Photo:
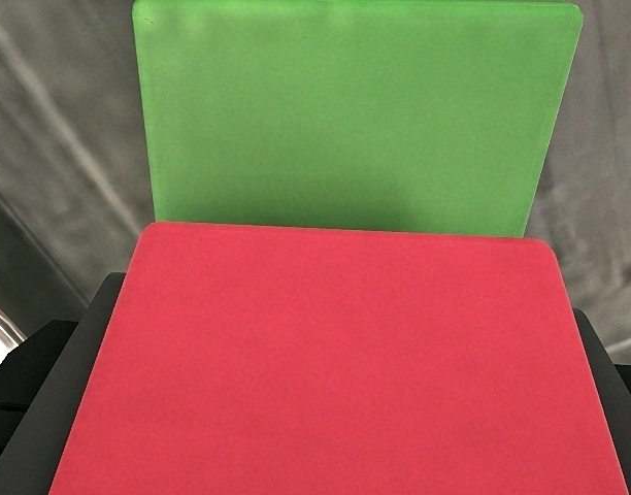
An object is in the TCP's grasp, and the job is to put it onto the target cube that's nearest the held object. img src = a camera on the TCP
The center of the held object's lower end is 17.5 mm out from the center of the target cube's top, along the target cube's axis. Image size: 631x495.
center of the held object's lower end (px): (336, 337)
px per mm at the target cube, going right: 7.8
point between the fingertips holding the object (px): (334, 395)
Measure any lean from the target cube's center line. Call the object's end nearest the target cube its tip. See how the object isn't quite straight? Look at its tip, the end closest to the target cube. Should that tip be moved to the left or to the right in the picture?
Left
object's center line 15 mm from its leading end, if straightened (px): (362, 451)
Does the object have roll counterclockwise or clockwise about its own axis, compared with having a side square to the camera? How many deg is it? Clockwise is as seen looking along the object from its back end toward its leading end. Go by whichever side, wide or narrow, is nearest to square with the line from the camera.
clockwise, 1.4 deg
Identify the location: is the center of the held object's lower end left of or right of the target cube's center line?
left
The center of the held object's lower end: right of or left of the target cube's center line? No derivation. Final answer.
left
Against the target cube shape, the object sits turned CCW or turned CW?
CCW
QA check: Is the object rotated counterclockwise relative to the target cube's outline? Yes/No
Yes
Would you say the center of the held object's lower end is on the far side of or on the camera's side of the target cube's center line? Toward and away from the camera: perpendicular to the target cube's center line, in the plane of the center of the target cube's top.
far side
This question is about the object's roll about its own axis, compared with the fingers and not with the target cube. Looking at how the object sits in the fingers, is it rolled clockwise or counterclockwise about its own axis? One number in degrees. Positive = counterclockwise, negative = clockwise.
+2.2
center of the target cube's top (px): (351, 212)
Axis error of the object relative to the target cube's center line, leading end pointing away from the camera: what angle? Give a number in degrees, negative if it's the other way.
-12.0
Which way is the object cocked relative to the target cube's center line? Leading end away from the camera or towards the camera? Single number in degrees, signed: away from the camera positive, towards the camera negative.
-12.0
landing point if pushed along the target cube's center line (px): (316, 250)
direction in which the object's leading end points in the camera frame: [0.07, -0.73, 0.68]
